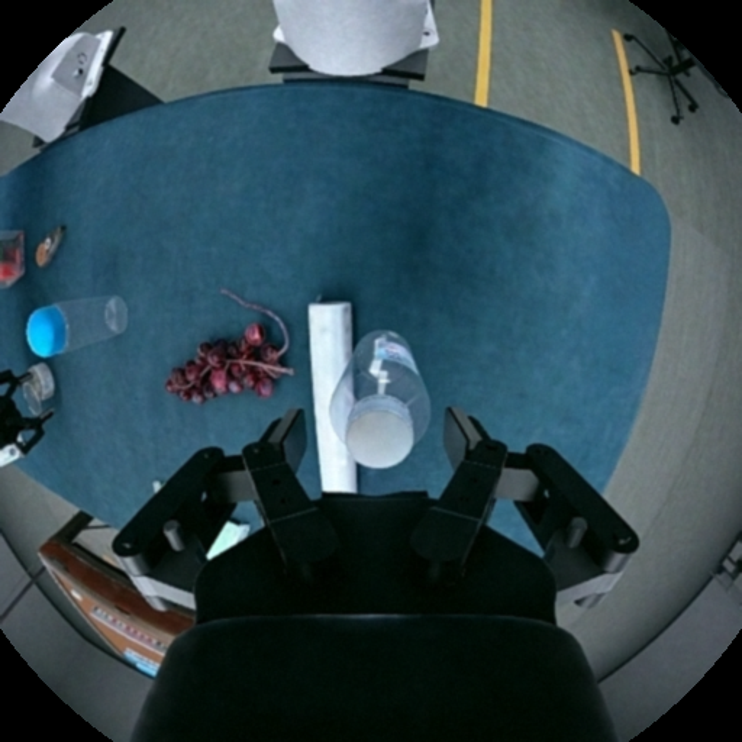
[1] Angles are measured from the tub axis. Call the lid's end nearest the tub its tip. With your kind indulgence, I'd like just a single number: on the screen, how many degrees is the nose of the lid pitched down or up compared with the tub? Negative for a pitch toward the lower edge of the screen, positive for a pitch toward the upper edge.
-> +6°
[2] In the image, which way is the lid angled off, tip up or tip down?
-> Tip up
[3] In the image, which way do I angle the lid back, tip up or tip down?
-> Tip down
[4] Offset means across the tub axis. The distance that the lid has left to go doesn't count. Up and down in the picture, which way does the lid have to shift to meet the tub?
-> Up
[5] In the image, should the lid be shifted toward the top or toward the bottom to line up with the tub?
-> Toward the top
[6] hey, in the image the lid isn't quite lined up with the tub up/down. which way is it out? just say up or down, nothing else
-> down
